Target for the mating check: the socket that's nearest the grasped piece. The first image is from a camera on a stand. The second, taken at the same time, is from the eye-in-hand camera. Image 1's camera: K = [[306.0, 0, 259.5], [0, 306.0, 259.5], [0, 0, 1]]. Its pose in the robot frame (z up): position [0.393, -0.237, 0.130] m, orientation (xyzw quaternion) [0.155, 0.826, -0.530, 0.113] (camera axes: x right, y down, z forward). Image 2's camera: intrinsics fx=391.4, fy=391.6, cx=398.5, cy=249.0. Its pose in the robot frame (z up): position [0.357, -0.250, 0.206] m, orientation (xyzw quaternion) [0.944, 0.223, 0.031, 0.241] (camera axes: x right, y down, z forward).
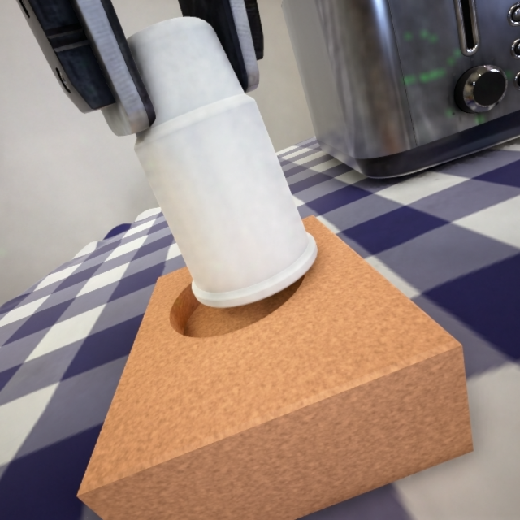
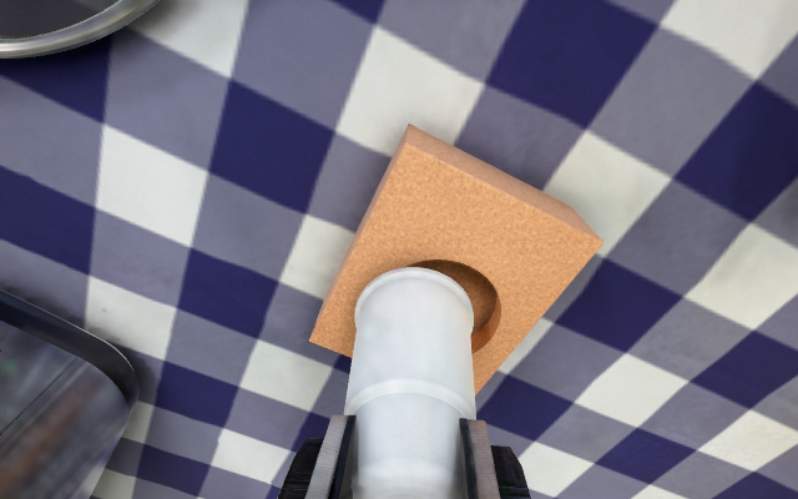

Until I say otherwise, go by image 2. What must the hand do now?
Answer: Move the grasped piece 8.8 mm to the right. Then slide it straight in.
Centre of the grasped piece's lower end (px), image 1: [255, 267]
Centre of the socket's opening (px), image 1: [236, 285]
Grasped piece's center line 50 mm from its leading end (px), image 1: [193, 121]
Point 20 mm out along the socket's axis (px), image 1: [212, 234]
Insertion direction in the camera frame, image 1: [0.35, 0.84, 0.41]
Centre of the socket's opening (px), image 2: [436, 315]
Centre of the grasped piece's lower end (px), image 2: [413, 316]
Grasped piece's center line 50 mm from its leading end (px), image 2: [409, 430]
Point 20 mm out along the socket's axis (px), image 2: [438, 350]
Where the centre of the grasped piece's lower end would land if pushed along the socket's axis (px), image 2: [414, 313]
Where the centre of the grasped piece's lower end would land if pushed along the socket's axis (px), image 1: [257, 272]
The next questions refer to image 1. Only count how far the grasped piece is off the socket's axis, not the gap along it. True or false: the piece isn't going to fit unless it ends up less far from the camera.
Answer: True
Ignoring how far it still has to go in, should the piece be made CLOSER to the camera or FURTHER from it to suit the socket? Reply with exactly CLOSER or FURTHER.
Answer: CLOSER
